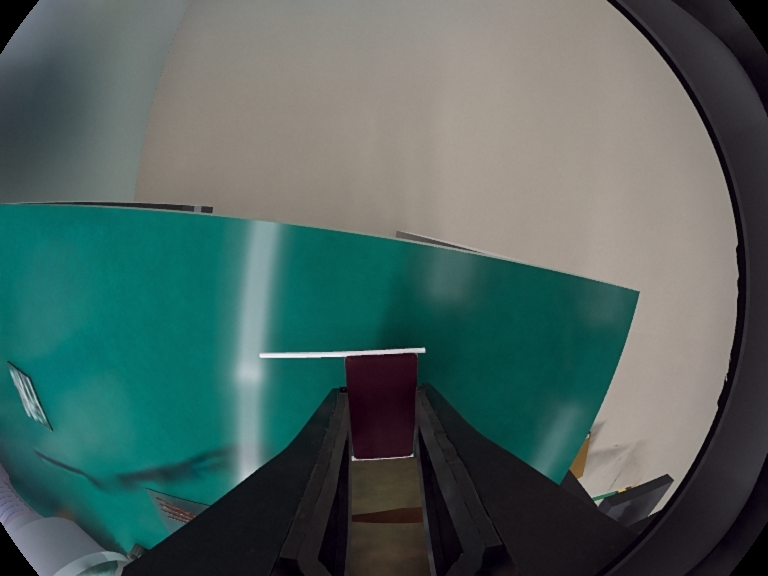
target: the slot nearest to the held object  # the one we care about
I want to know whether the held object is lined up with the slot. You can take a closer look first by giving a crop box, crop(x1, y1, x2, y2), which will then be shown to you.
crop(210, 200, 570, 560)
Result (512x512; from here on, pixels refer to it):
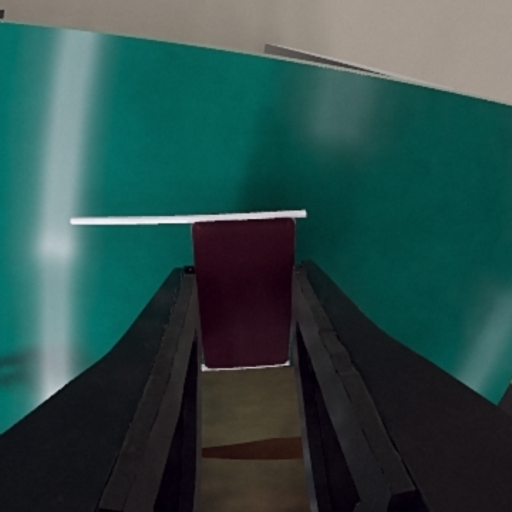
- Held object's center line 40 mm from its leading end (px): (188, 231)
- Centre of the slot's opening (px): (269, 449)
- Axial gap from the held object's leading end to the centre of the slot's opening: 27.5 mm
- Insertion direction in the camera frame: [-0.04, 0.98, 0.21]
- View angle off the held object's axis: 47°

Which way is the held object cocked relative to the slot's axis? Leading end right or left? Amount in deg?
Right, 4°

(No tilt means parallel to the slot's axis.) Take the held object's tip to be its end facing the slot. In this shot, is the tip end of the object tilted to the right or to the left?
It's tilted to the right.

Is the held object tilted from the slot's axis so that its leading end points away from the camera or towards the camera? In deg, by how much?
0°

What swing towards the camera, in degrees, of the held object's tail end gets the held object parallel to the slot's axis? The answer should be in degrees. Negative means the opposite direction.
0
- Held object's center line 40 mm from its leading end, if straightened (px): (200, 231)
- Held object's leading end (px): (201, 369)

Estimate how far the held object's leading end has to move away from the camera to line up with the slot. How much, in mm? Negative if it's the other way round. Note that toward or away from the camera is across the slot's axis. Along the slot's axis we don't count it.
-5.1

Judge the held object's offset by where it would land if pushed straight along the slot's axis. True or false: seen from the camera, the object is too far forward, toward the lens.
False
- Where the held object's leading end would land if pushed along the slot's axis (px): (202, 432)
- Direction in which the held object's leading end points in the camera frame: [0.02, 0.98, 0.20]
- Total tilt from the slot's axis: 4°
